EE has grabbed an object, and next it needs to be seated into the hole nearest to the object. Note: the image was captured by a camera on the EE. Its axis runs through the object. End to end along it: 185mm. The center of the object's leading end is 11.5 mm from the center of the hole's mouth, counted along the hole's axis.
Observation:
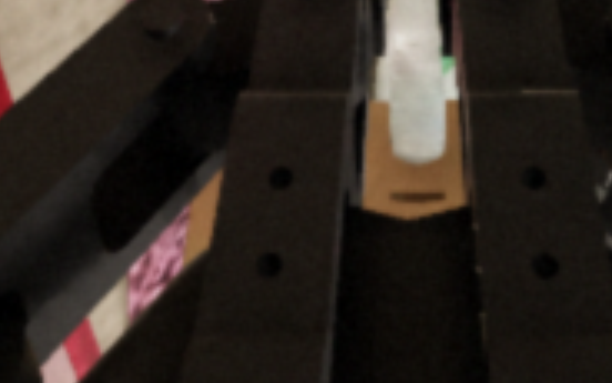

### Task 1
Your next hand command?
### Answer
Tilt the object's back end 7 deg farther from the camera, pivoting on its leading end. Move the object 1 mm left and 4 mm closer to the camera. Then push it straight in.

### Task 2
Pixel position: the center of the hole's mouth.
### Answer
[417, 197]

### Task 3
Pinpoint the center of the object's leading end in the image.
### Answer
[418, 161]

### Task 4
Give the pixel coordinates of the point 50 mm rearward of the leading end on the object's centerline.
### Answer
[417, 77]

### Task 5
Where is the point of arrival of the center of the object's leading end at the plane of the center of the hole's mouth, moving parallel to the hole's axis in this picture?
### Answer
[419, 182]

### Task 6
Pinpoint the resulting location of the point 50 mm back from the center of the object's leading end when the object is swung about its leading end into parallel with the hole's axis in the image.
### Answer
[411, 53]
